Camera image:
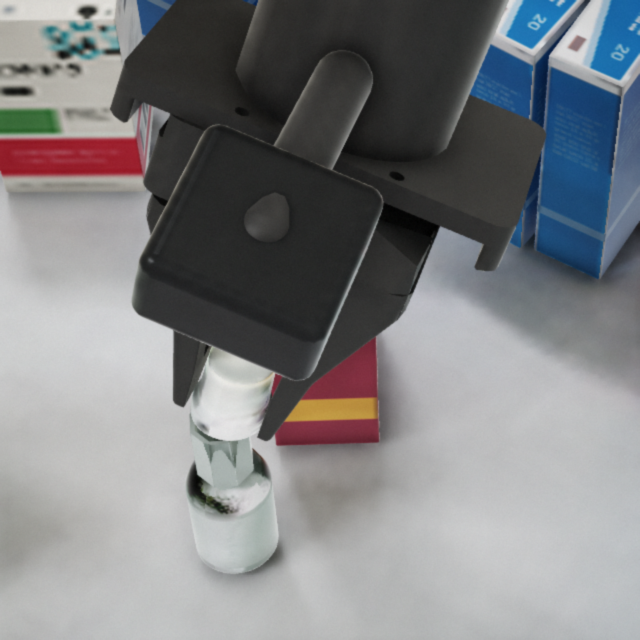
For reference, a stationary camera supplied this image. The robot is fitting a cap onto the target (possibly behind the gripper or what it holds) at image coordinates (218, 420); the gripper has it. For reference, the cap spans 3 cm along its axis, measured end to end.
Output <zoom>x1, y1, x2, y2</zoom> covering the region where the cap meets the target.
<zoom>140, 310, 290, 460</zoom>
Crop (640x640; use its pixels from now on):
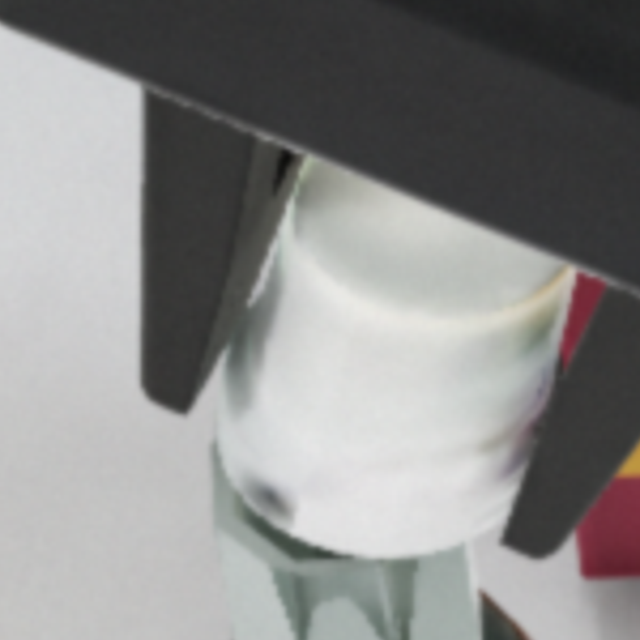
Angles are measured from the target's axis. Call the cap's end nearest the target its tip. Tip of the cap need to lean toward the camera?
Yes
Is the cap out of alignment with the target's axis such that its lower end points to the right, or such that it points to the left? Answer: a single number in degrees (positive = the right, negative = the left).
-11
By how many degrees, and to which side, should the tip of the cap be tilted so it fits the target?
11° to the right
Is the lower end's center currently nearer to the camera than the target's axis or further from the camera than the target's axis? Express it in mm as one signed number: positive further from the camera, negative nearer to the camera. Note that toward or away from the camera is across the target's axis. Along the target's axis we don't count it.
-0.8
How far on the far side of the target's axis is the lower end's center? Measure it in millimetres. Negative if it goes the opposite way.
-0.8
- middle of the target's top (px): (335, 471)
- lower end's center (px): (381, 427)
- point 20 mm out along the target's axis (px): (310, 306)
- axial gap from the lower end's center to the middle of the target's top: 5.8 mm
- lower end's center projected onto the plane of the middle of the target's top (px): (388, 473)
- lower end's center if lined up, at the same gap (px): (328, 425)
